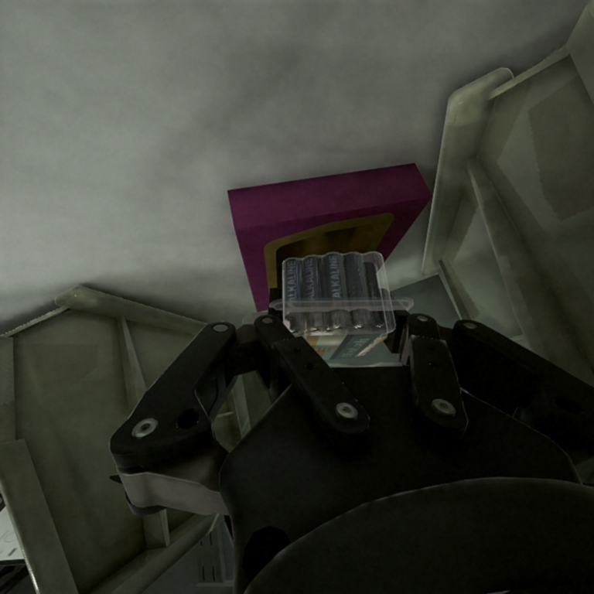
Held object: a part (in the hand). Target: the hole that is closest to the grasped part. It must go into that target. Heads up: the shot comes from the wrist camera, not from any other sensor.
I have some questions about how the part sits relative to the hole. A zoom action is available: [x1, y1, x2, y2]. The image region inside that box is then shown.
[210, 180, 430, 400]
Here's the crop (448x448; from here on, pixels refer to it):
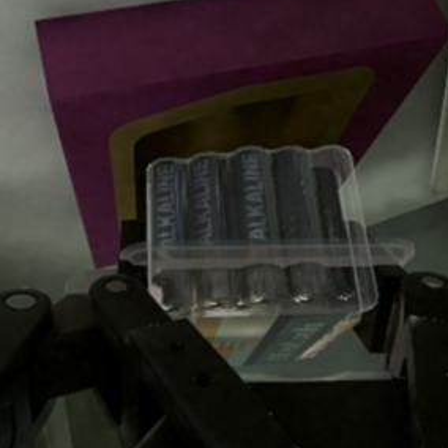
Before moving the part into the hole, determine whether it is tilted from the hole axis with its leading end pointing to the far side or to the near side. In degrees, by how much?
6° to the far side
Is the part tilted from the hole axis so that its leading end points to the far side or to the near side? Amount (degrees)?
6° to the far side
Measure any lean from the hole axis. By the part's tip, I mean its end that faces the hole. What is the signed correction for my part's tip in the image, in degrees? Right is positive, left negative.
-11°
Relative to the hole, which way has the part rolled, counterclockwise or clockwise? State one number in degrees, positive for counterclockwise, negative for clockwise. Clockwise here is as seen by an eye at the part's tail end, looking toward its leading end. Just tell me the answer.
1
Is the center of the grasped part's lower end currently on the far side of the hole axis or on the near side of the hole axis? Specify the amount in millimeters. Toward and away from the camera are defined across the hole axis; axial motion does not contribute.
1 mm to the near side
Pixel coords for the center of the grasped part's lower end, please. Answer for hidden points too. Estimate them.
[236, 202]
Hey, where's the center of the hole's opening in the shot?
[226, 169]
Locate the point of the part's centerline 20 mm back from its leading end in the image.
[240, 262]
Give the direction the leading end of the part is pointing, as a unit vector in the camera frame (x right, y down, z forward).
[-0.03, -0.91, 0.41]
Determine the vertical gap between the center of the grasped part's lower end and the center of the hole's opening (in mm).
12
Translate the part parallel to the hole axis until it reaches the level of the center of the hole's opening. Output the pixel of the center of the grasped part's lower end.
[225, 168]
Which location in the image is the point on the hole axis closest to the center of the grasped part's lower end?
[236, 203]
